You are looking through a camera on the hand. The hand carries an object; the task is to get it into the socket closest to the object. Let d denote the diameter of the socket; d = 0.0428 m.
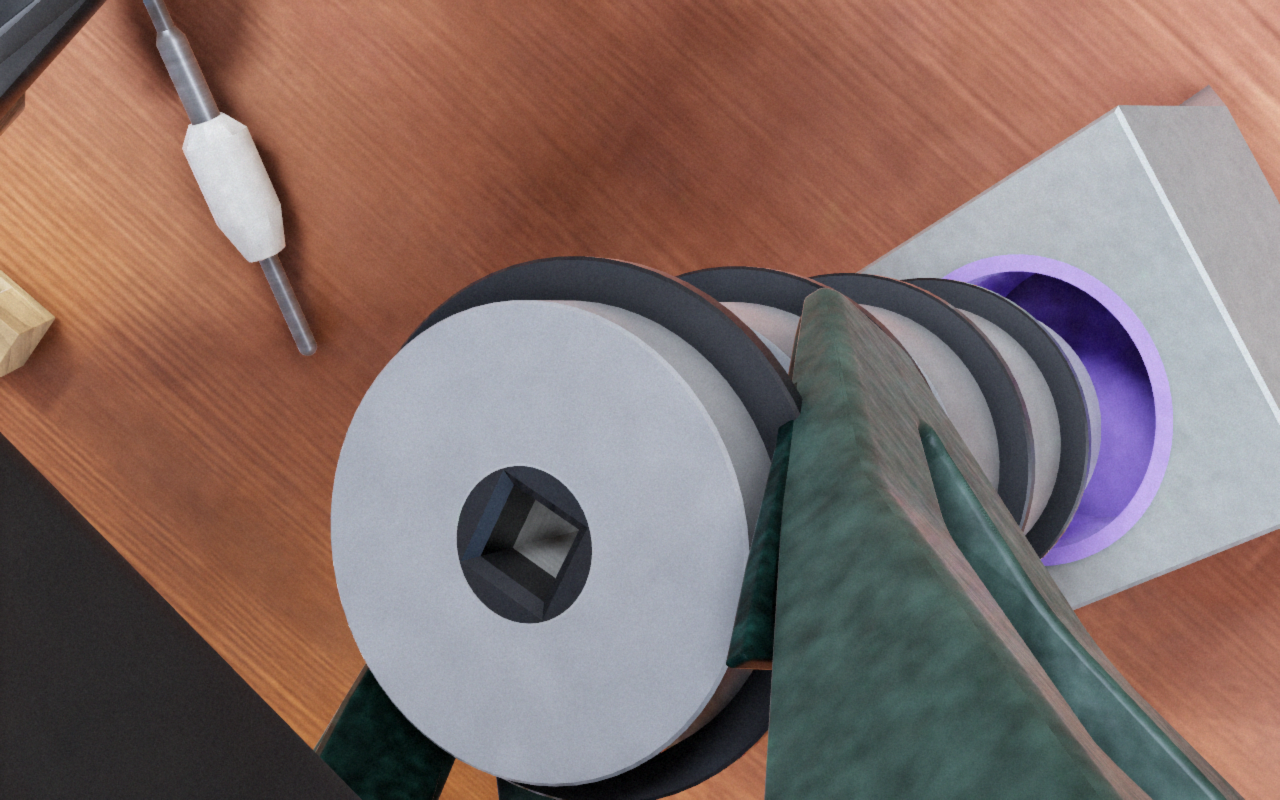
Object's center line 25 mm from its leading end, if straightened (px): [889, 453]
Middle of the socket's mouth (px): [1018, 411]

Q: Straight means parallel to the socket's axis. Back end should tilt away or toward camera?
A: away

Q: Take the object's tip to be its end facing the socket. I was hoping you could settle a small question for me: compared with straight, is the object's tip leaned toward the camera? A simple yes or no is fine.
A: No
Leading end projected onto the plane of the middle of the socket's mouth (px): [993, 421]
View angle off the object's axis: 15°
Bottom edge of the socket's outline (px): [1063, 546]
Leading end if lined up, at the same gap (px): [1002, 416]
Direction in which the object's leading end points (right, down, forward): [0.46, -0.05, 0.89]
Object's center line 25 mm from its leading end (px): [929, 438]
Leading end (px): [976, 426]
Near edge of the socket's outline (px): [1147, 371]

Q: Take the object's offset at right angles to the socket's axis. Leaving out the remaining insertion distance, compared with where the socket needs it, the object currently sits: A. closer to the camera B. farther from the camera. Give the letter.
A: B

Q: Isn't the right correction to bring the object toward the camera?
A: Yes

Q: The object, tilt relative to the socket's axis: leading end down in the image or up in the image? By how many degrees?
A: 1° down
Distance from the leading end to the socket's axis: 4.6 mm
